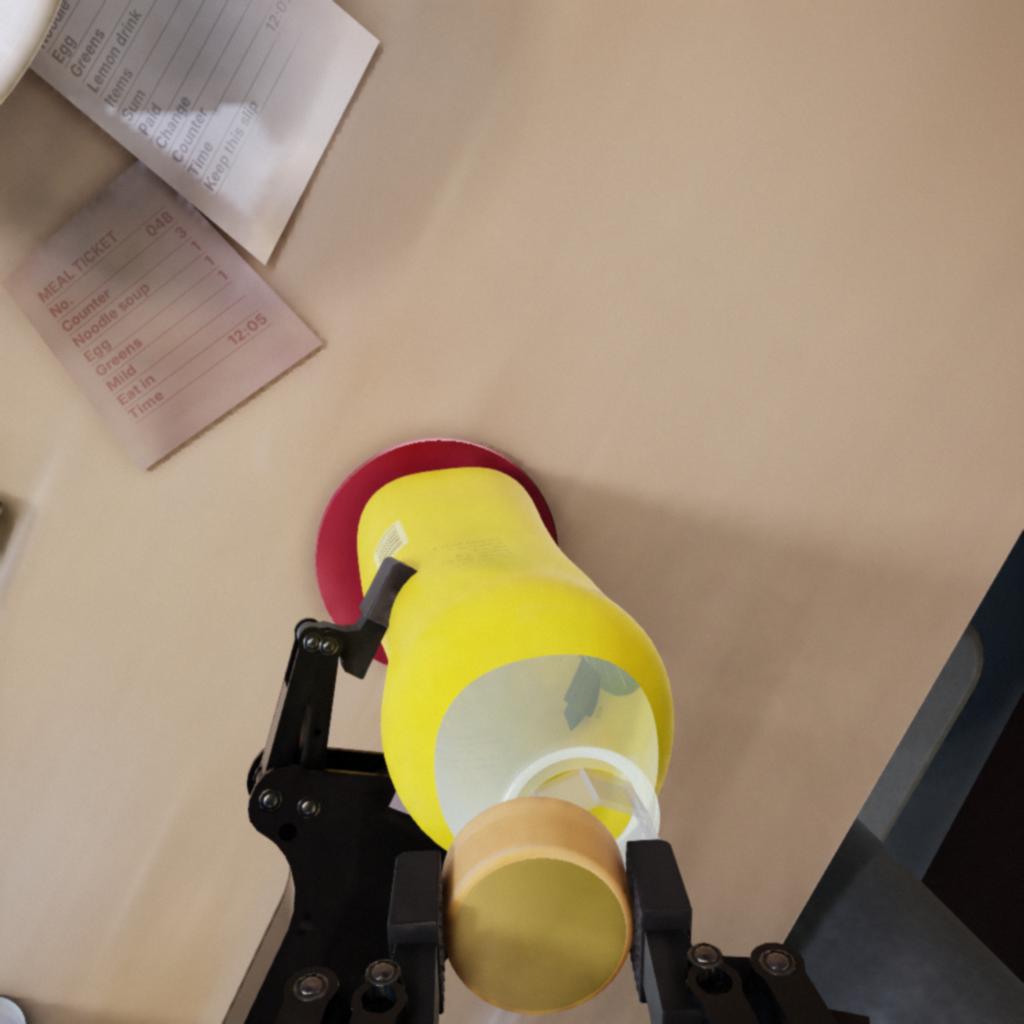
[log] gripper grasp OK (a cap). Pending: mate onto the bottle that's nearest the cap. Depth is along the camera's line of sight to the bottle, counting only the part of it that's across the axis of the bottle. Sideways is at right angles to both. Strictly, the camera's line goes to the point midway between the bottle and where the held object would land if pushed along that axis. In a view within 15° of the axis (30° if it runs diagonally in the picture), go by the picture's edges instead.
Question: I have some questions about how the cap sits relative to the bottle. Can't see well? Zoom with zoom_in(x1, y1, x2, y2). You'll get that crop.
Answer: zoom_in(310, 544, 790, 1024)
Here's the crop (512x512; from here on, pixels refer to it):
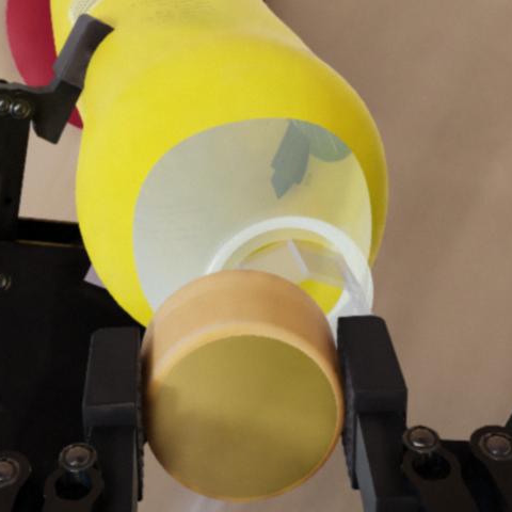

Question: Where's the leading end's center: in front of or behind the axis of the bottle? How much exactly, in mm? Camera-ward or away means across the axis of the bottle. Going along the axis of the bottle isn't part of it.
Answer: In front, 6 mm

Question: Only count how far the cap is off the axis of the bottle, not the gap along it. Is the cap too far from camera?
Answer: No

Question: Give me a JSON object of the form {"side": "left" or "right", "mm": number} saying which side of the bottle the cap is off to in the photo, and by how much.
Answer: {"side": "left", "mm": 11}
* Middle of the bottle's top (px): (306, 342)
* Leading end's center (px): (238, 356)
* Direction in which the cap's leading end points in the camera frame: [-0.04, -0.24, 0.97]
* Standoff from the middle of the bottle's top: 4 mm
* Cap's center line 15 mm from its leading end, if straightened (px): (258, 410)
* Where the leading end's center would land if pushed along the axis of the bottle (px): (233, 343)
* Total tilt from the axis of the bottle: 8°
